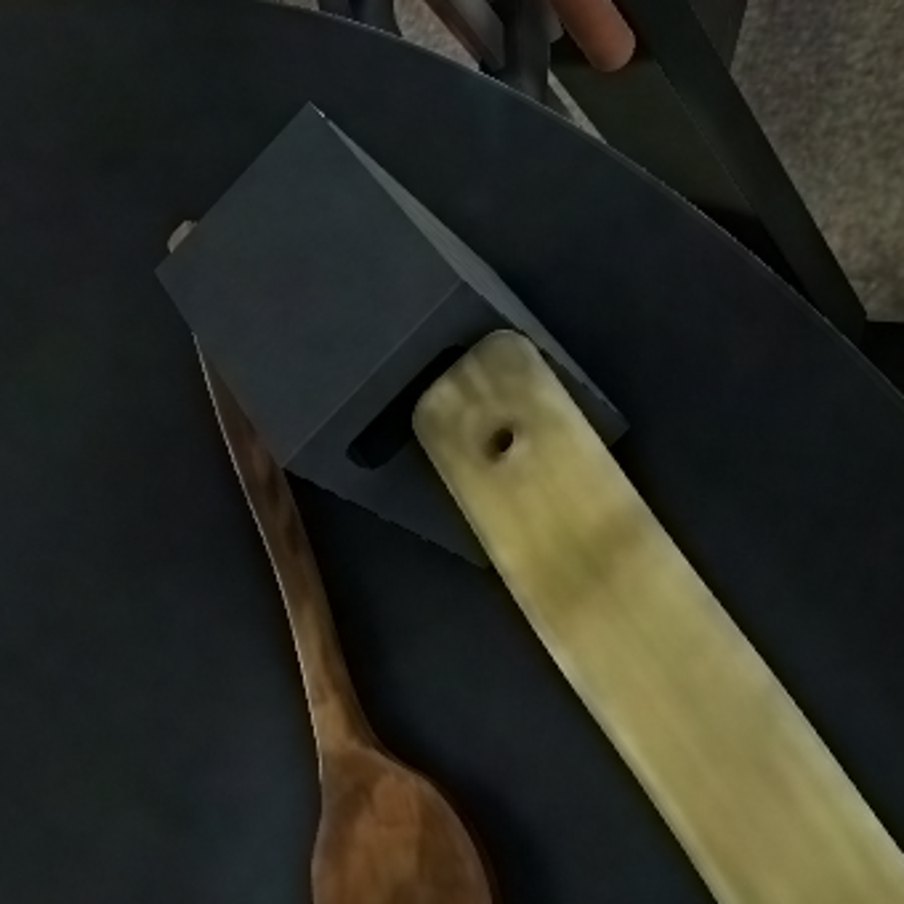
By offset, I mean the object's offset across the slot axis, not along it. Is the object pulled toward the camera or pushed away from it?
pulled
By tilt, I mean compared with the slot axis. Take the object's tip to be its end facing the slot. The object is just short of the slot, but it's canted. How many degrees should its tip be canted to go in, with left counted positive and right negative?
+3.3°
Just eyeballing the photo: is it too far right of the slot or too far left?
It's too far right.
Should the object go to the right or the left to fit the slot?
It should go to the left.
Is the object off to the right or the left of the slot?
It's off to the right.
